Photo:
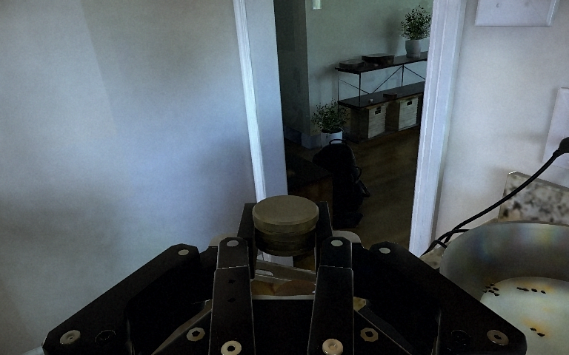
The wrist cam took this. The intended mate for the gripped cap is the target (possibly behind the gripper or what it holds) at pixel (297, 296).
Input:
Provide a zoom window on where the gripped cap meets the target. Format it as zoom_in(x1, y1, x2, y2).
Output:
zoom_in(230, 190, 390, 350)
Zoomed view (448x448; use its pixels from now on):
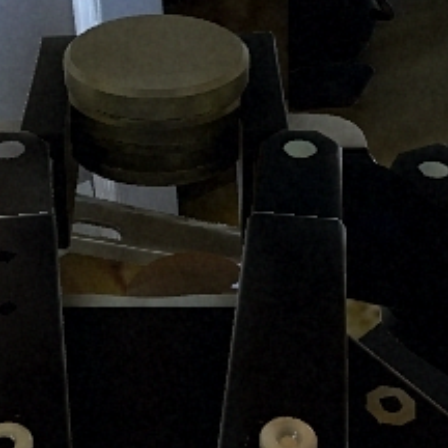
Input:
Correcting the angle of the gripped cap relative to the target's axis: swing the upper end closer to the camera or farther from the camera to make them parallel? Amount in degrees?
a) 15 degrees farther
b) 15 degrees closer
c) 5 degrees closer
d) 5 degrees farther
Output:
c
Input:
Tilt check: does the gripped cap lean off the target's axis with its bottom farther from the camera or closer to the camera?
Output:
Closer
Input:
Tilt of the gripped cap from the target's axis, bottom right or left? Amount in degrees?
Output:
Left, 3 degrees
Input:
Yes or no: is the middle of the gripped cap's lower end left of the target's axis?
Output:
Yes
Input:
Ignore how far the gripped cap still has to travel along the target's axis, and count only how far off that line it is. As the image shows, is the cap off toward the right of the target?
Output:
No
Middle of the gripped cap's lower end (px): (157, 137)
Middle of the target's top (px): (190, 297)
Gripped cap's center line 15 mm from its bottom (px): (156, 59)
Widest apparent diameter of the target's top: 133 px
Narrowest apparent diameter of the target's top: 97 px
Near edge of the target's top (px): (195, 349)
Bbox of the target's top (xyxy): [124, 251, 257, 348]
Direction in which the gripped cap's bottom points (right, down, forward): [0.01, 0.94, 0.35]
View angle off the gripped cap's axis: 60 degrees
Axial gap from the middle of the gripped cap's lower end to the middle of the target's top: 36.1 mm
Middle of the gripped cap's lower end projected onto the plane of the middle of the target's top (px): (170, 296)
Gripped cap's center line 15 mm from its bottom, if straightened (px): (151, 63)
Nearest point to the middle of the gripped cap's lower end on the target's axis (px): (179, 137)
